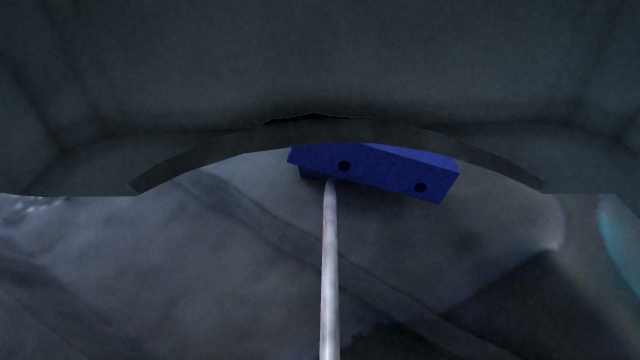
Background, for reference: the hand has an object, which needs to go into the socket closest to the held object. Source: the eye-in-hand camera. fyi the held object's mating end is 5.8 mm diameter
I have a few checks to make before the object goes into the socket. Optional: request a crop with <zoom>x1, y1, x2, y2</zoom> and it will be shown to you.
<zoom>270, 150, 370, 250</zoom>
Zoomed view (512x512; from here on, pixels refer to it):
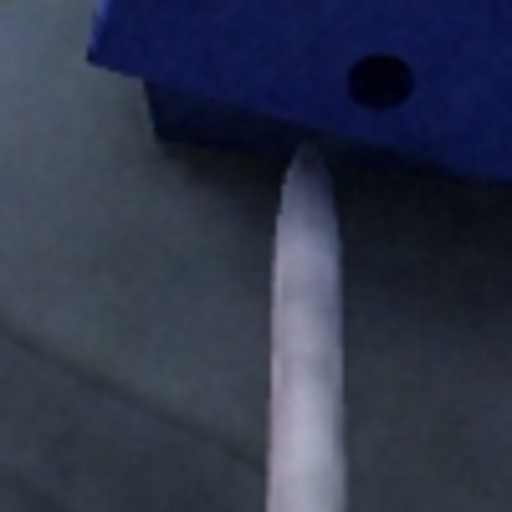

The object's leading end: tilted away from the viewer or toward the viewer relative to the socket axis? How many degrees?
4° away

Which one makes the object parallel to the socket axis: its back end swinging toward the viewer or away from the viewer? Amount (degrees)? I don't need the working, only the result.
4° away

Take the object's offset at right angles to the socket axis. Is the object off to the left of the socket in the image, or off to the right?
It's off to the left.

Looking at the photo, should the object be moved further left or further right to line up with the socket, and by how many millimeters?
Further right, 7 mm

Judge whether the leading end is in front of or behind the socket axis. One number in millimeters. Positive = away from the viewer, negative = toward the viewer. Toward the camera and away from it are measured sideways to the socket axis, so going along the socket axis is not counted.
2

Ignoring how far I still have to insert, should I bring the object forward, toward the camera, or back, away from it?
I should bring it forward.
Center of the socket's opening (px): (380, 82)
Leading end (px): (307, 147)
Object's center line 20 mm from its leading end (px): (308, 268)
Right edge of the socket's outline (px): (414, 81)
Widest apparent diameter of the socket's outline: 68 px
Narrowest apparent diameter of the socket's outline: 56 px
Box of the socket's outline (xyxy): [346, 53, 414, 110]
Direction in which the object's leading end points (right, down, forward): [0.02, -0.54, 0.84]
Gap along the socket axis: 7 mm
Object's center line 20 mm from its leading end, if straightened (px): (306, 280)
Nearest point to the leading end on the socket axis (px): (382, 125)
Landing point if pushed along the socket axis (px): (307, 103)
